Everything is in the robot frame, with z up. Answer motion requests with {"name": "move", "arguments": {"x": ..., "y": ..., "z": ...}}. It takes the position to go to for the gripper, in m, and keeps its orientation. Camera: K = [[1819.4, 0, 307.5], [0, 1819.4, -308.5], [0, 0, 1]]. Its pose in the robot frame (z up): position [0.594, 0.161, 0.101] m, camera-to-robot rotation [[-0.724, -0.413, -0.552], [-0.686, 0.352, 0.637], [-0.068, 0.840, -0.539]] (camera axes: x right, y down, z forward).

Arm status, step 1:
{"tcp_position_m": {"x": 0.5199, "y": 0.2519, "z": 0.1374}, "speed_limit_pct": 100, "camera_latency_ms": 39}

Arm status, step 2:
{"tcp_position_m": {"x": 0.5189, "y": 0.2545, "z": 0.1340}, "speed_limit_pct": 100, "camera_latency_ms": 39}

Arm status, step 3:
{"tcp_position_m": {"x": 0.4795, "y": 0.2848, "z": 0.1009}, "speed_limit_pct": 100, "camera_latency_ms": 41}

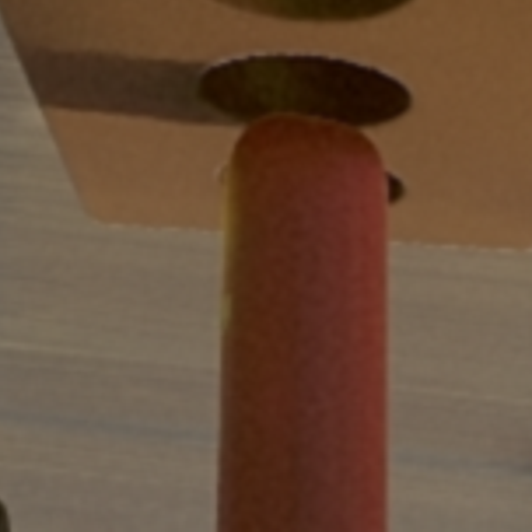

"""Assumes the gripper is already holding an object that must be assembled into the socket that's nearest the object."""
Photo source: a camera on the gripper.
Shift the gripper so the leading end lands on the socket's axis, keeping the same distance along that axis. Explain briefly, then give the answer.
Now at {"x": 0.4795, "y": 0.2848, "z": 0.1009}
Move by {"x": 0.0017, "y": -0.0012, "z": 0.0000}
x: 0.4795 + 0.0017 = 0.4812
y: 0.2848 - 0.0012 = 0.2836
z: 0.1009 + 0.0000 = 0.1009
Answer: {"name": "move", "arguments": {"x": 0.4812, "y": 0.2836, "z": 0.1009}}
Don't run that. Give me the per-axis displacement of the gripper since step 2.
{"x": -0.0394, "y": 0.0303, "z": -0.0331}
